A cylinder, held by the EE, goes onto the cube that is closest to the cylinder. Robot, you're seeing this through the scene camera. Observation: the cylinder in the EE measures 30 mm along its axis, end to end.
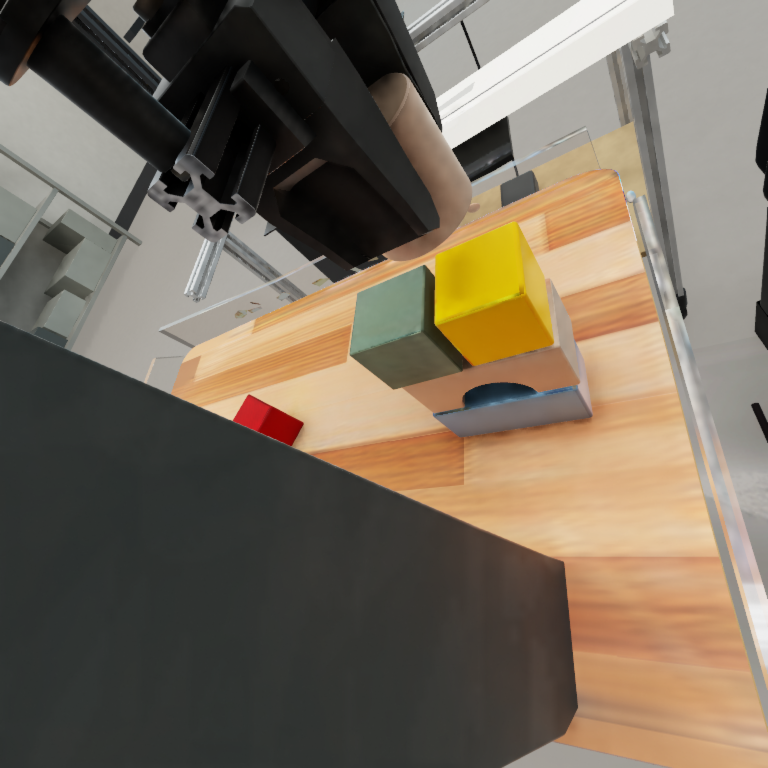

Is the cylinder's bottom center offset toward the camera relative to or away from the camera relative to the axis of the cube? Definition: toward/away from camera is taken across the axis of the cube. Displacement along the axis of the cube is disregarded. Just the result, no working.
Away
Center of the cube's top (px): (474,271)
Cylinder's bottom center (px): (423,217)
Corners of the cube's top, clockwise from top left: (433,254), (515,217), (525,293), (432,325)
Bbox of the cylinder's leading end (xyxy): [379, 173, 473, 262]
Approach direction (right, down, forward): [0.57, 0.43, 0.70]
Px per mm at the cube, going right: 3.4
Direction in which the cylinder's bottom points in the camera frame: [0.58, 0.42, 0.70]
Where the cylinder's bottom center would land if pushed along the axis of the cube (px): (464,274)
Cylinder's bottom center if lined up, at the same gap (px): (434,213)
